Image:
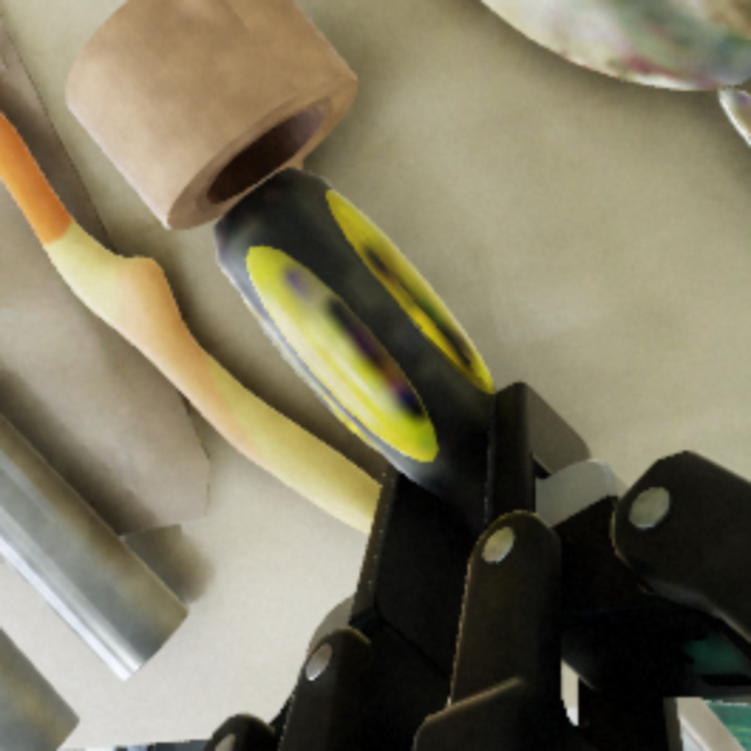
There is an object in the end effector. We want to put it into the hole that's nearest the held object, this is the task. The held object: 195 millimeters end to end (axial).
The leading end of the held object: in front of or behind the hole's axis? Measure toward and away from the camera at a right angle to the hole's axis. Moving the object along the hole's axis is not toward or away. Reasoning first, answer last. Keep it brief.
Leading end at (249, 194), hole at (266, 156)
Gap along the axis ≈ 2.7 mm
Pushed straight in, it lands at (240, 182)
Its miss has a component of 4.2 px away from the viewer
Scale that way ≈ 1.38 px/mm
Offset = 4.2 / 1.38 = 3.0 mm
=> behind
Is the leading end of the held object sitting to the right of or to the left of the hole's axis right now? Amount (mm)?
left, 6.5 mm
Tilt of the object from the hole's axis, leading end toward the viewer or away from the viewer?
toward
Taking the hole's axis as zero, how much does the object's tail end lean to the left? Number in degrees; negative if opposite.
-1
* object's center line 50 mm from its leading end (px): (430, 406)
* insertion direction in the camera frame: [-0.63, -0.78, -0.01]
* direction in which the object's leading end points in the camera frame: [-0.64, -0.76, -0.08]
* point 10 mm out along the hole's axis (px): (303, 201)
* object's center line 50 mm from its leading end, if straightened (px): (427, 413)
